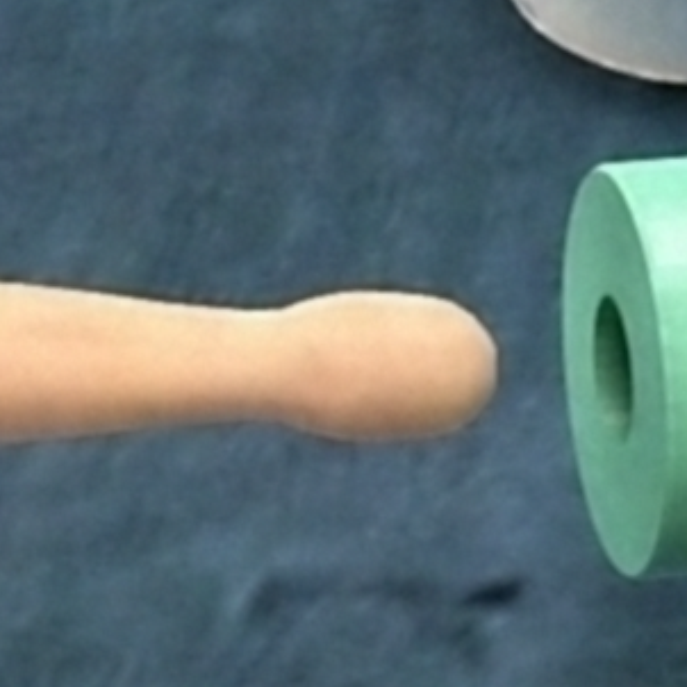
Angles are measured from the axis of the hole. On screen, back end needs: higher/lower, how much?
Lower, 6°

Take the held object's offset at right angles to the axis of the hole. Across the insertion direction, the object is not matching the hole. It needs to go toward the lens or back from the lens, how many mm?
Back from the lens, 2.4 mm.

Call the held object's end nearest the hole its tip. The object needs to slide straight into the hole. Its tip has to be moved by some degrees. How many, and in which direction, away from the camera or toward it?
15 degrees, away from the camera.

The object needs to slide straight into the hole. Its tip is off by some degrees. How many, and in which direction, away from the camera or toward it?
15 degrees, toward the camera.

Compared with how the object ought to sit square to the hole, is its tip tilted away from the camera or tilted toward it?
Toward it

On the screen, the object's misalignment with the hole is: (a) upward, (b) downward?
(a) upward

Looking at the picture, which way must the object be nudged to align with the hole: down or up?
Down

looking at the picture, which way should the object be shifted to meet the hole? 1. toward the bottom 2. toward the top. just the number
1
